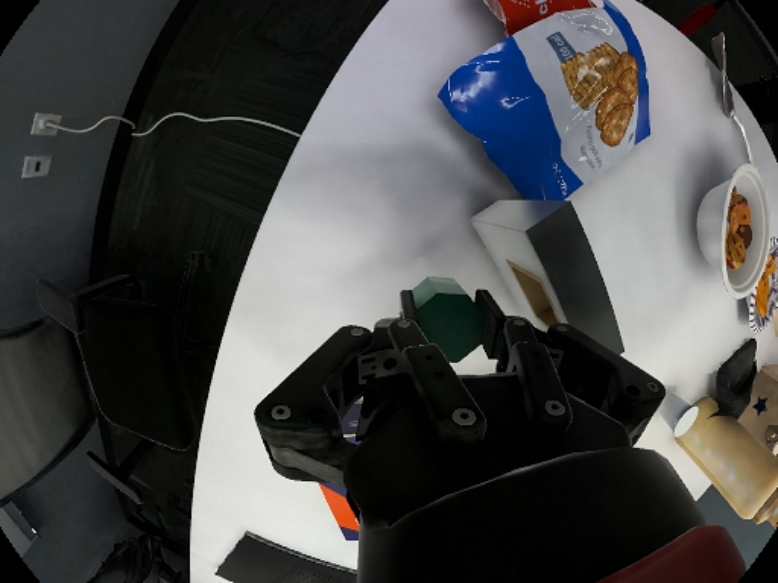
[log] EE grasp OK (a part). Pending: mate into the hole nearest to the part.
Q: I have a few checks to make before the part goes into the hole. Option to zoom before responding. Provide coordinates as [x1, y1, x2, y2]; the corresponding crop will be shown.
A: [350, 110, 650, 410]
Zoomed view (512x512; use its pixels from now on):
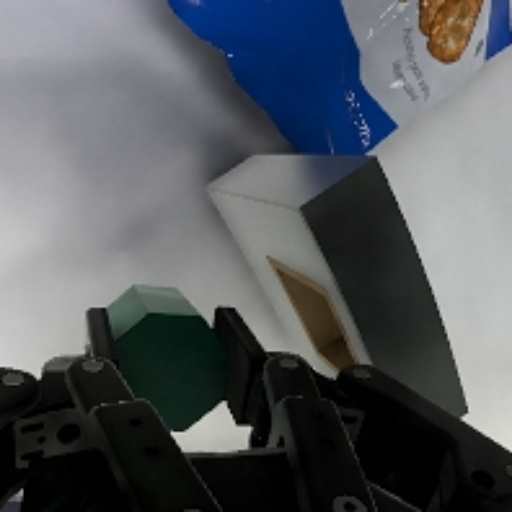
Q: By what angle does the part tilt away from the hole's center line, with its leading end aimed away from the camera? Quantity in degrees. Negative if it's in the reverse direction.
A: -2
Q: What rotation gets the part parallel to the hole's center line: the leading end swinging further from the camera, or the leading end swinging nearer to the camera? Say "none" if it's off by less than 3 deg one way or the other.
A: none
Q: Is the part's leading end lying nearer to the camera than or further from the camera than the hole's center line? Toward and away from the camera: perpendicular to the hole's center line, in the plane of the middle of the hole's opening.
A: nearer
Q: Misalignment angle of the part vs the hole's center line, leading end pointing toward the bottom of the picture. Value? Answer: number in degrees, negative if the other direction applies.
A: -7
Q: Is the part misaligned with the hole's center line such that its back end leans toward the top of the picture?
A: no
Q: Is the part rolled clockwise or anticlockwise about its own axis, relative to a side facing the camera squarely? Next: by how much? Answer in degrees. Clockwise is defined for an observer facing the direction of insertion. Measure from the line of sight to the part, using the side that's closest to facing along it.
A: clockwise, 21 deg
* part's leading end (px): (201, 317)
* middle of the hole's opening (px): (321, 328)
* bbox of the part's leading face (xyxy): [173, 283, 235, 357]
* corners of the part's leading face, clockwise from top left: (173, 283), (199, 312), (235, 357), (203, 321)
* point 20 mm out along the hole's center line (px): (276, 358)
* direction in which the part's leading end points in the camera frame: [0.75, -0.64, -0.17]
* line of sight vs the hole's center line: 78 deg
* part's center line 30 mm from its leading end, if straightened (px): (123, 366)
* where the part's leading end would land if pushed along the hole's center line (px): (292, 257)
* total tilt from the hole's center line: 7 deg
